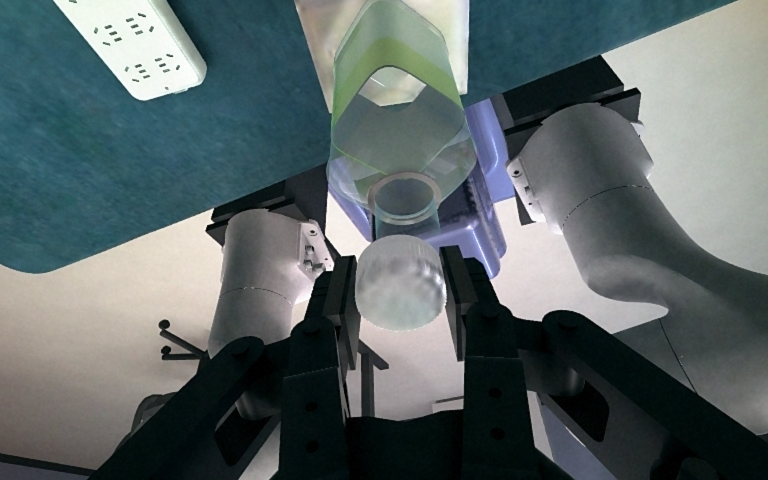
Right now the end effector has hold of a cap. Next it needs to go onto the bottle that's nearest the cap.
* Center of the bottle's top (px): (404, 200)
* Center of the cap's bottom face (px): (399, 269)
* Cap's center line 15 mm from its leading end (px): (400, 296)
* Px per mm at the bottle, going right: 2.3
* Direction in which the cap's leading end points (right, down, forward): [-0.01, -0.58, 0.82]
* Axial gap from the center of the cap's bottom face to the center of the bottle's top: 35 mm
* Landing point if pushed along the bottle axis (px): (393, 202)

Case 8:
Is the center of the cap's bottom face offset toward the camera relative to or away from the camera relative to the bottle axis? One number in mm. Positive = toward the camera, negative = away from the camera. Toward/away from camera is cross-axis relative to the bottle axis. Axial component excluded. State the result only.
-1

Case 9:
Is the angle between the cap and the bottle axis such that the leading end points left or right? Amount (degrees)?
Right, 1°

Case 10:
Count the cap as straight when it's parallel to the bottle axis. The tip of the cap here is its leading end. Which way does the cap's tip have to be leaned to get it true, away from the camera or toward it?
Toward

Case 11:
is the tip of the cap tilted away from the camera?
yes

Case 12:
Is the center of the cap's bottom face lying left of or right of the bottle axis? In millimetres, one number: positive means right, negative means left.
-5
